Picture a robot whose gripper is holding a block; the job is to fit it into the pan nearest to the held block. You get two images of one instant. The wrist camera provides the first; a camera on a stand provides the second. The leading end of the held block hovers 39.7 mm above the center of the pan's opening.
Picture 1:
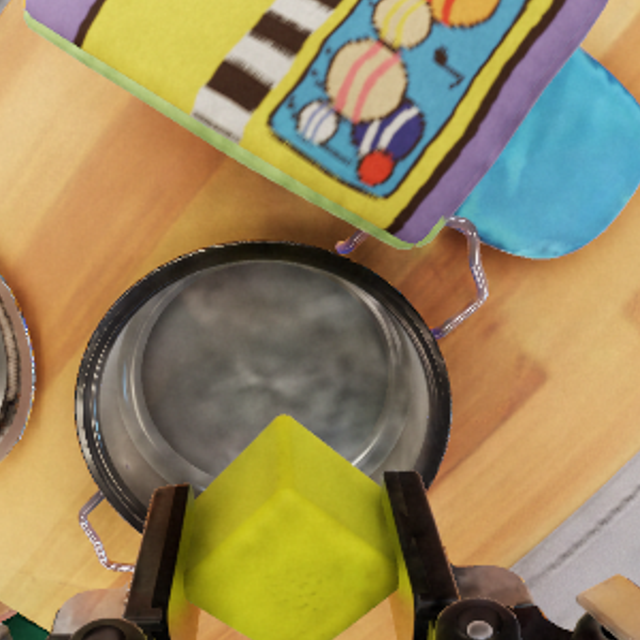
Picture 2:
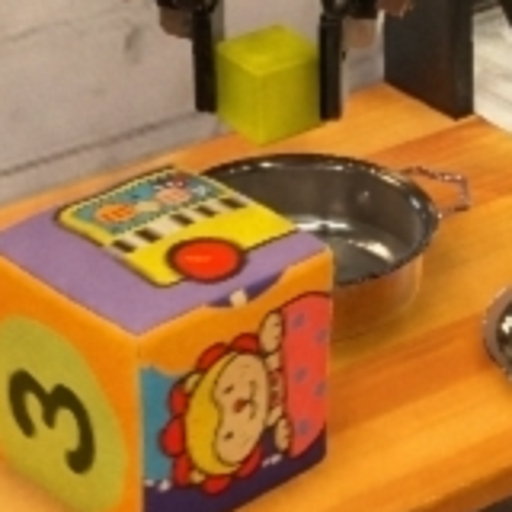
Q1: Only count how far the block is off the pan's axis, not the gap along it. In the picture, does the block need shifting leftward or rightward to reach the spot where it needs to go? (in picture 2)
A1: It needs shifting rightward.
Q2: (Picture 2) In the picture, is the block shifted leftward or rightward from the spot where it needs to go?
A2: It's shifted leftward.
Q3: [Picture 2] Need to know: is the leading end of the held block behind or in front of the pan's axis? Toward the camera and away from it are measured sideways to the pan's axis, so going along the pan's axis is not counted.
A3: In front
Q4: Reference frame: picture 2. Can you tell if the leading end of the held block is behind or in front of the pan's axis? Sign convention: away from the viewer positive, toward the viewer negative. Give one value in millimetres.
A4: -4.8
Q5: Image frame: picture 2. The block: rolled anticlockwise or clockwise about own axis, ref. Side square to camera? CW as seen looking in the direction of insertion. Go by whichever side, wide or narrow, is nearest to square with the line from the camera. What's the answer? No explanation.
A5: Anticlockwise
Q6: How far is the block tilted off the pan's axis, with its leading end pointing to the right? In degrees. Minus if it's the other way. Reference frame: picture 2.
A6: 0
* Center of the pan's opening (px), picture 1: [262, 430]
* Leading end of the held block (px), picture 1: [289, 496]
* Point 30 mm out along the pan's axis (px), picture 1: [260, 496]
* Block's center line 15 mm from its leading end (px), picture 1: [290, 541]
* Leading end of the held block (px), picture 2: [271, 122]
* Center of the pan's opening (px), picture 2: [295, 217]
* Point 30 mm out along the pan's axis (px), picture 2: [293, 141]
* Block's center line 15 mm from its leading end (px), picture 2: [270, 83]
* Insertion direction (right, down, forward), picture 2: [0.03, 0.91, 0.40]
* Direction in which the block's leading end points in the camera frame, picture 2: [0.03, 0.91, 0.42]
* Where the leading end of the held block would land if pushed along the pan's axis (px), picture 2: [274, 224]
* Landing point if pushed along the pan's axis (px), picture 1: [285, 408]
